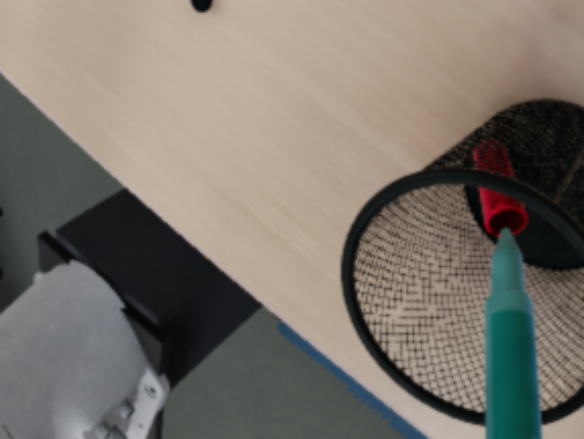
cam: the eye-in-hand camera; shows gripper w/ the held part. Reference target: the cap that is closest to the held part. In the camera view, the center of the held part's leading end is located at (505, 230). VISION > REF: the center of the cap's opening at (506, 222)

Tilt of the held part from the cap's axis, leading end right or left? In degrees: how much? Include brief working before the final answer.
Leading end at (505, 230)
50 mm back along its center line: (510, 340)
If it were straight, that would be at (532, 344)
The difference has a component of 20.9 px left
At about 3.17 px/mm, that's 20.9 / 3.17 = 6.6 mm
Its back end leans asin(6.6 / 50) = 8° that way, so its leading end points right
Answer: right, 8°
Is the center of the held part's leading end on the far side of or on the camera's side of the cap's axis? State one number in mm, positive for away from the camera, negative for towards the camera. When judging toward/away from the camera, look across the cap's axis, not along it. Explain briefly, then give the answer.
Leading end at (505, 230), cap at (506, 222)
Gap along the axis ≈ 7.8 mm
Pushed straight in, it lands at (502, 215)
Its miss has a component of 7.7 px towards the camera
Scale that way ≈ 1.8 px/mm
Offset = 7.7 / 1.8 = 4.3 mm
Answer: -4.3
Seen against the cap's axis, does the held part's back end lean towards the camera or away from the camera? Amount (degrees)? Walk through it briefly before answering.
Leading end at (505, 230)
50 mm back along its center line: (510, 340)
If it were straight, that would be at (532, 344)
The difference has a component of 7.1 px towards the camera
At about 1.64 px/mm, that's 7.1 / 1.64 = 4.3 mm
Its back end leans asin(4.3 / 50) = 5° that way, so its leading end points away from the camera
Answer: towards, 5°
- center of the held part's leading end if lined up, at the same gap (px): (510, 237)
